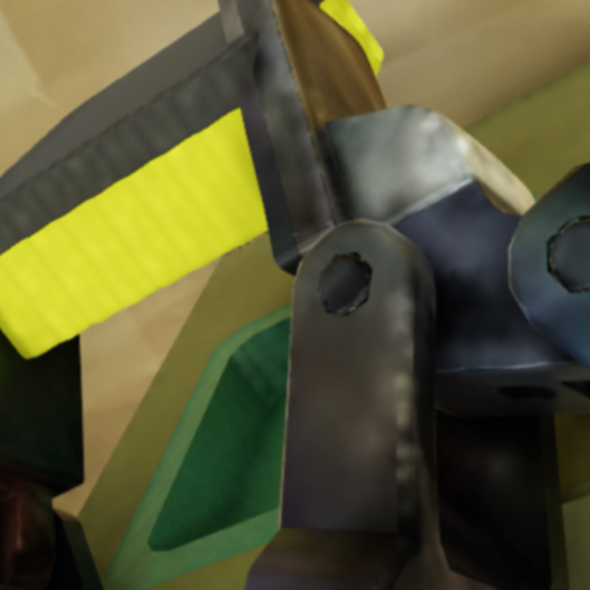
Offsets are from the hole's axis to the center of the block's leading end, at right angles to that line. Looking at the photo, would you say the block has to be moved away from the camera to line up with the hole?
Yes

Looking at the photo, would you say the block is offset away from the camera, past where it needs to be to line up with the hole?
No
